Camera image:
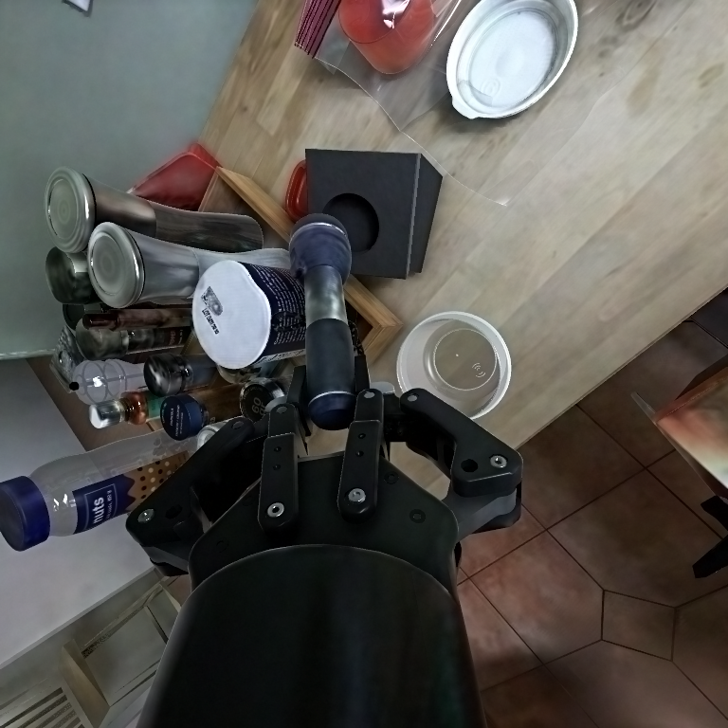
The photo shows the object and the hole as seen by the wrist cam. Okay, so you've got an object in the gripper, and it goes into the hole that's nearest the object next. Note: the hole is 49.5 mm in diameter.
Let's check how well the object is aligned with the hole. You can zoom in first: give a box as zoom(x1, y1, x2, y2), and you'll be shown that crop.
zoom(70, 120, 430, 480)
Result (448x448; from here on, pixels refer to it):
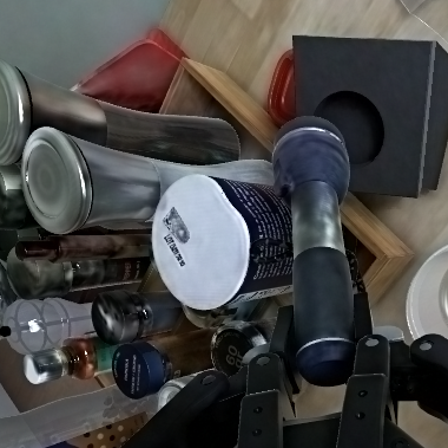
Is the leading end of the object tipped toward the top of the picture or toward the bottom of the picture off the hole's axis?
Up
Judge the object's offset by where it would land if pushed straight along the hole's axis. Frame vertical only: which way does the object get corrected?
Toward the top
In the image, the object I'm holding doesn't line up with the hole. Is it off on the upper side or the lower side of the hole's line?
lower
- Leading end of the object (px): (309, 148)
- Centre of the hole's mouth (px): (347, 132)
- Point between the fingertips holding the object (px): (328, 316)
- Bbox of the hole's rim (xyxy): [311, 90, 384, 169]
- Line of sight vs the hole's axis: 18 degrees
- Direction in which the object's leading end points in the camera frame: [-0.12, -0.79, 0.60]
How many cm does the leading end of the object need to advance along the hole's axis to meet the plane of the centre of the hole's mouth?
Can't tell exactly at this size: roughly 2.80 to 6.10 cm. A closer look would settle it.
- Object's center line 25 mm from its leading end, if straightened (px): (295, 158)
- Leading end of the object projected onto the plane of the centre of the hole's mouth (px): (328, 135)
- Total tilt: 29 degrees
